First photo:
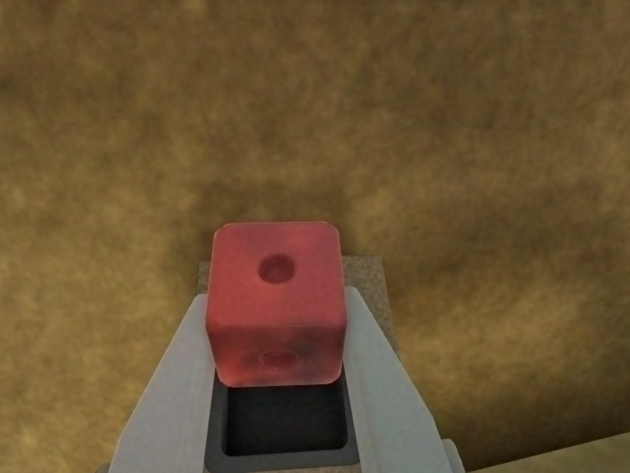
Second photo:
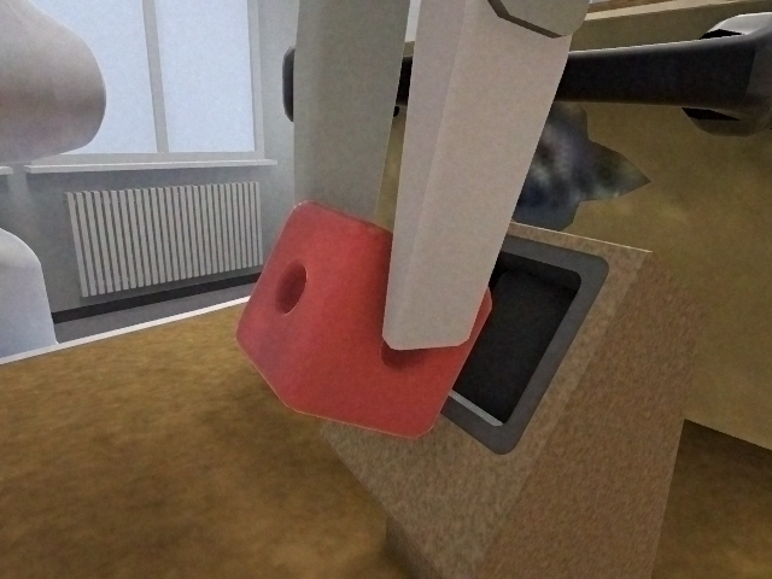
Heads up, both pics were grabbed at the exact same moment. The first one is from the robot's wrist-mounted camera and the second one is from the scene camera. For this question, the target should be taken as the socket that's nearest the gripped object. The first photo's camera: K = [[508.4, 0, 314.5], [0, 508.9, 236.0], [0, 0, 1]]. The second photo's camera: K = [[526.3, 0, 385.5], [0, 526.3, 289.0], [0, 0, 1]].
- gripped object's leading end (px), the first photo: (280,336)
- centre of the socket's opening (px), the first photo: (283,389)
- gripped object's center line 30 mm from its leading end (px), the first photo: (276,274)
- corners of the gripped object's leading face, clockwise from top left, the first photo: (228,292), (331,289), (339,385), (221,390)
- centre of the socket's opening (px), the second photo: (484,325)
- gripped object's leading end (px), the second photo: (418,339)
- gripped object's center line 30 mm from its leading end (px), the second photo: (304,294)
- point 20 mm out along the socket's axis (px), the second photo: (428,290)
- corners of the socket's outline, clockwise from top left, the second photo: (471,242), (586,274), (502,431), (404,364)
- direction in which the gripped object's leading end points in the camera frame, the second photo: [0.74, 0.34, 0.59]
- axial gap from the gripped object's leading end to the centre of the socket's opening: 16.0 mm
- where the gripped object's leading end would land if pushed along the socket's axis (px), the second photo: (464,364)
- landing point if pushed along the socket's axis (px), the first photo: (280,357)
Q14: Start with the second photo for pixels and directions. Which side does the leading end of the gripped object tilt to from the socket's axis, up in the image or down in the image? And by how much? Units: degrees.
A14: up, 5 degrees
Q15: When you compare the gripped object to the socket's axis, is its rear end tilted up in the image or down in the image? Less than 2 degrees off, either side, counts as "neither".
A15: down
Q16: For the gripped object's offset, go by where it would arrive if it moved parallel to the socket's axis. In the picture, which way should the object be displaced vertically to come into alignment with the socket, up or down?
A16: Up
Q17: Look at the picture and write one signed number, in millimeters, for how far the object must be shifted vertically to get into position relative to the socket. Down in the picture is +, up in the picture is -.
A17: -10.4 mm
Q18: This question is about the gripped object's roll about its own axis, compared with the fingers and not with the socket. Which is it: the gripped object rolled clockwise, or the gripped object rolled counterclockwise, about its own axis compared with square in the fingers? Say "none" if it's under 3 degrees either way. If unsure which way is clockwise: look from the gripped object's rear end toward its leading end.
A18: none
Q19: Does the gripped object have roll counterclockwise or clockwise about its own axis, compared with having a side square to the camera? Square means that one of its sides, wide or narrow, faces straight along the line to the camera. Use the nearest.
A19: clockwise
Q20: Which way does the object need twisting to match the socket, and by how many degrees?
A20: Counterclockwise, 2°
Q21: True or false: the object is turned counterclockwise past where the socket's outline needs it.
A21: False
